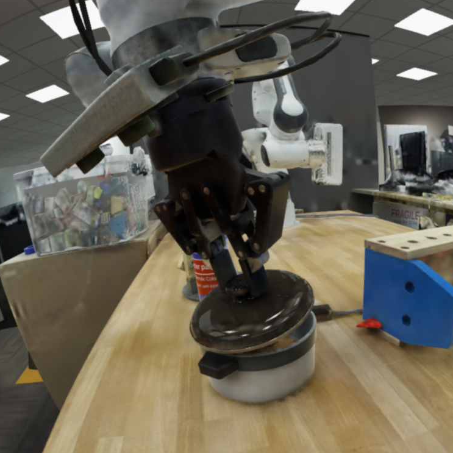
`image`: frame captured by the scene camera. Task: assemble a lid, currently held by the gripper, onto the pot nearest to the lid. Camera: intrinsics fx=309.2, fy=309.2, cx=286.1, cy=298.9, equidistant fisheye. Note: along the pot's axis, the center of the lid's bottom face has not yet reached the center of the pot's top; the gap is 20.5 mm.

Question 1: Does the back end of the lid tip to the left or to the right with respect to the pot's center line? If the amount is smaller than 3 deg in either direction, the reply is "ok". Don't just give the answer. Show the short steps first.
Leading end at (250, 309)
30 mm back along its center line: (241, 282)
If it were straight, that would be at (247, 280)
The difference has a component of 6.5 px to the left
At about 1.09 px/mm, that's 6.5 / 1.09 = 6.0 mm
Its back end leans asin(6.0 / 30) = 12° that way, so its leading end points to the right
Final answer: Left
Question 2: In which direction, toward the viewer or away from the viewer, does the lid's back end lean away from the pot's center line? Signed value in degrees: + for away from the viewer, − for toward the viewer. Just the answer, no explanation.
-7
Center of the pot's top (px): (255, 321)
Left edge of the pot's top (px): (195, 328)
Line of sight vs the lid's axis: 59 deg
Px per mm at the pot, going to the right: 1.0
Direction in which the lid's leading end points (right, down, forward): [0.24, 0.82, 0.52]
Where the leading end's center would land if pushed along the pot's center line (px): (253, 327)
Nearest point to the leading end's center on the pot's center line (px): (253, 303)
